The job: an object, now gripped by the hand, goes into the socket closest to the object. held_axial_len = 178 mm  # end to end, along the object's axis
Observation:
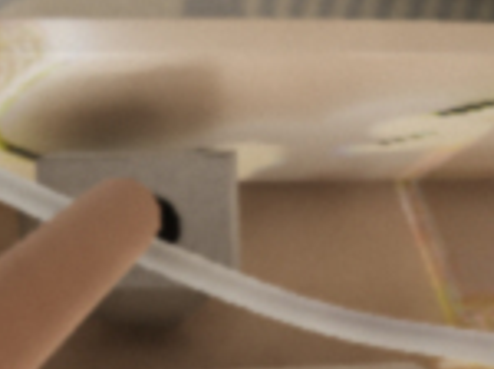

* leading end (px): (120, 217)
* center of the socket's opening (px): (147, 226)
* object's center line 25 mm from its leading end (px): (77, 256)
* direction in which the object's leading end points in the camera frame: [0.18, 0.00, 0.98]
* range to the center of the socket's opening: 29.8 cm
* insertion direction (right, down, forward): [0.13, 0.08, 0.99]

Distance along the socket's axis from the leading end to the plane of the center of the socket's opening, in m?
Can't tell exactly from nearly end-on: probably 0.061 to 0.091 m. A look from the side would settle it.
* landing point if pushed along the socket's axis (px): (182, 172)

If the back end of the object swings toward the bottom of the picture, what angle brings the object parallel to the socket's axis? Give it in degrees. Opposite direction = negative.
-4

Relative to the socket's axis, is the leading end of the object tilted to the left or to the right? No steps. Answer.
right

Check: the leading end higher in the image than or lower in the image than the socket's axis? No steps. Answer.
higher

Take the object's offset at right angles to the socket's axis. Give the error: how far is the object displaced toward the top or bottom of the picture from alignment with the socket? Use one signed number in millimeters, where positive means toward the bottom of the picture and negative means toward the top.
-9 mm
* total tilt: 6°
